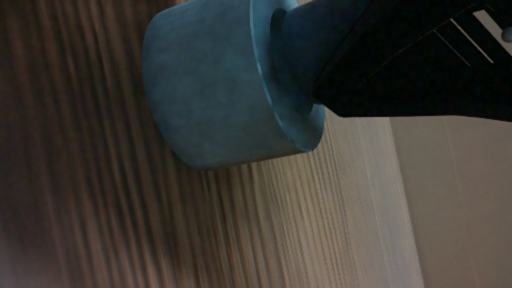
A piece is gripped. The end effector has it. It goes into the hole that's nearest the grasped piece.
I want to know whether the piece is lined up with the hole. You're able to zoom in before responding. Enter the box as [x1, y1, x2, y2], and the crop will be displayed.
[200, 0, 390, 190]
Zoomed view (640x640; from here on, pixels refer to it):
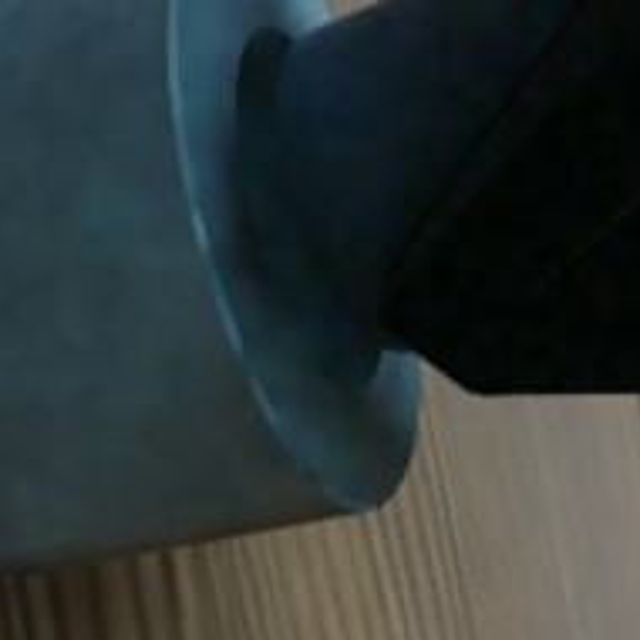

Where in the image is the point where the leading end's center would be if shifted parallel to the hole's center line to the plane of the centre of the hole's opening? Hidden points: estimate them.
(310, 207)

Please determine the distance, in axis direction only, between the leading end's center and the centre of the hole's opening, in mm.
6 mm

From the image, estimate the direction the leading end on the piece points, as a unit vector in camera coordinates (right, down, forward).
[-0.79, 0.19, 0.59]

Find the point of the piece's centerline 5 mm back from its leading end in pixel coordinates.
(415, 174)

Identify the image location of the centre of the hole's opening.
(316, 211)

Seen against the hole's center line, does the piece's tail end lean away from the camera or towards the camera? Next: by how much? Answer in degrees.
Towards, 11 deg

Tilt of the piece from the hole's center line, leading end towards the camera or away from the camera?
Away

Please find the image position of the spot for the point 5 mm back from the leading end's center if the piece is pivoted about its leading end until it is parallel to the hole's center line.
(419, 176)

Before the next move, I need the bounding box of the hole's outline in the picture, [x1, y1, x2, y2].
[235, 28, 384, 392]

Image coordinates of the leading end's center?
(370, 190)

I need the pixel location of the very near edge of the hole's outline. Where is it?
(253, 229)
